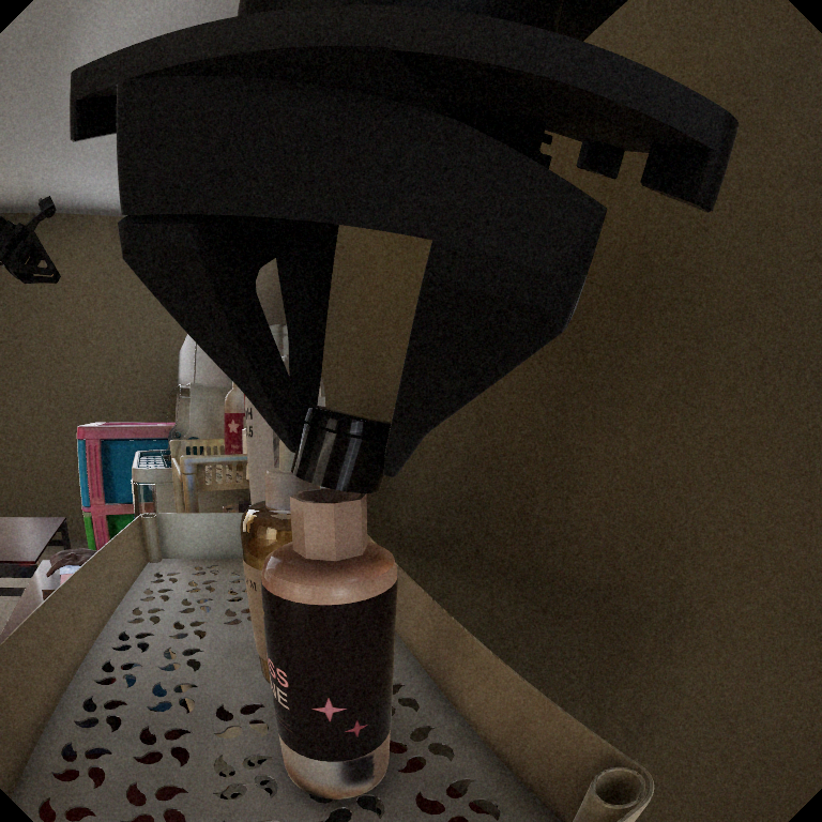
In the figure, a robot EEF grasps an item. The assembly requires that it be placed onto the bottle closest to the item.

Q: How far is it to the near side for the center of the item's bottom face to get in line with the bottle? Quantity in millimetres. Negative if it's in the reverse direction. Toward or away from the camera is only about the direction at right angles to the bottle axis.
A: 3
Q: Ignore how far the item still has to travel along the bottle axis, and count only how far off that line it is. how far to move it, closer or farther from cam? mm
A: closer, 3 mm
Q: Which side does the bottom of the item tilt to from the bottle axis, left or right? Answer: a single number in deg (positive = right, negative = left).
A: -12
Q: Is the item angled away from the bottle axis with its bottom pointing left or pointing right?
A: left
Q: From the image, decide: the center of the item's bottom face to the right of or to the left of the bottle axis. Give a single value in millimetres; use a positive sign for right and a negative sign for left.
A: 2
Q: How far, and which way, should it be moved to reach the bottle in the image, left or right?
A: 2 mm left
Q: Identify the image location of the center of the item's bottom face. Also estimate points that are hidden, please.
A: (335, 479)
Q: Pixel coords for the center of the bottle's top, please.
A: (328, 494)
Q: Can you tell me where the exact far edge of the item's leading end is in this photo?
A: (335, 470)
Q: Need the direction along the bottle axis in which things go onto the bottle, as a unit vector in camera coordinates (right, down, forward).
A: [0.00, 1.00, 0.00]
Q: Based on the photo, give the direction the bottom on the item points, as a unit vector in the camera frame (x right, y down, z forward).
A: [-0.22, 0.98, -0.01]
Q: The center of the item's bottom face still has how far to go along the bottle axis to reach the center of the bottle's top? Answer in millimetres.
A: 4 mm
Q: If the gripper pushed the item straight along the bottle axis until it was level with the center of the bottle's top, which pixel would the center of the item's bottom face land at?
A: (336, 492)
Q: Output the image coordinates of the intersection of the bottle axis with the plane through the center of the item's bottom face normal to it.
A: (328, 481)
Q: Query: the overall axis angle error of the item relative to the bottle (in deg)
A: 13°
